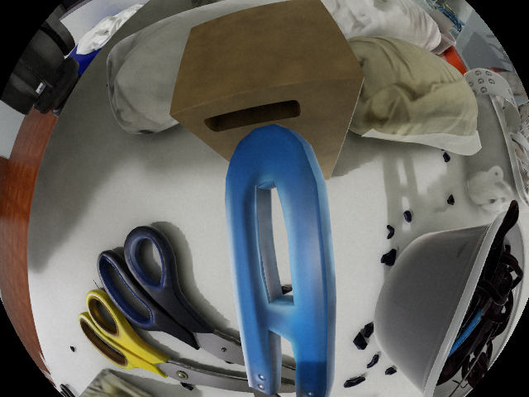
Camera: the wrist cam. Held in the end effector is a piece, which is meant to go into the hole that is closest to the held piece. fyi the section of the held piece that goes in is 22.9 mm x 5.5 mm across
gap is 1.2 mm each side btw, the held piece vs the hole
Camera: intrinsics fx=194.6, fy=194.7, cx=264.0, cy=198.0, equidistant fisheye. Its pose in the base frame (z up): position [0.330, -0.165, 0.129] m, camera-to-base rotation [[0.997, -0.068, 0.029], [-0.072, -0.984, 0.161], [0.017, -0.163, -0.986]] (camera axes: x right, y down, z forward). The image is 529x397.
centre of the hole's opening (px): (251, 116)
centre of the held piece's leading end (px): (263, 128)
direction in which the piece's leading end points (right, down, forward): [-0.09, -0.99, 0.10]
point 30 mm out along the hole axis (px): (258, 237)
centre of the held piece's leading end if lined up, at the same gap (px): (252, 141)
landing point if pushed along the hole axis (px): (261, 102)
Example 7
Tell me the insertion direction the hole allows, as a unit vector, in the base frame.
[0.00, 1.00, 0.00]
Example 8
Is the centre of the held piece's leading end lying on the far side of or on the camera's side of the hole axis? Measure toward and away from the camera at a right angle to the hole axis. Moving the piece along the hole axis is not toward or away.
camera's side
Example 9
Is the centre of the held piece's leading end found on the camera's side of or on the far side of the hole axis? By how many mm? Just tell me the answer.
5.9 mm to the camera's side
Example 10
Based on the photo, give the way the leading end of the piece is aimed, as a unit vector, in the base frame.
[-0.02, 1.00, 0.06]
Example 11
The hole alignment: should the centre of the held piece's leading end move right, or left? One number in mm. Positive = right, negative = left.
-2.7
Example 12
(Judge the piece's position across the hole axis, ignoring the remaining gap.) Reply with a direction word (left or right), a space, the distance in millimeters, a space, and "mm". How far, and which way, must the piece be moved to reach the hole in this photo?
left 2.7 mm
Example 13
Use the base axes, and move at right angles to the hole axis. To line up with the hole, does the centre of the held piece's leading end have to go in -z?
yes
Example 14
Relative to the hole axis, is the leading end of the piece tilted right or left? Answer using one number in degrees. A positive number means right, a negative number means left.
-1
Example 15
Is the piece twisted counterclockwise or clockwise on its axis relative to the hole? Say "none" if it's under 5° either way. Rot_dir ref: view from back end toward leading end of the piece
counterclockwise
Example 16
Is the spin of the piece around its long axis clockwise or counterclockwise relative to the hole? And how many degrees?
24° counterclockwise
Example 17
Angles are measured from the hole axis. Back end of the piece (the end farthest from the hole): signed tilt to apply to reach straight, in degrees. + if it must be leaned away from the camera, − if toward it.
-3°
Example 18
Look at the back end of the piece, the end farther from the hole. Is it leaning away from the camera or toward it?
Away
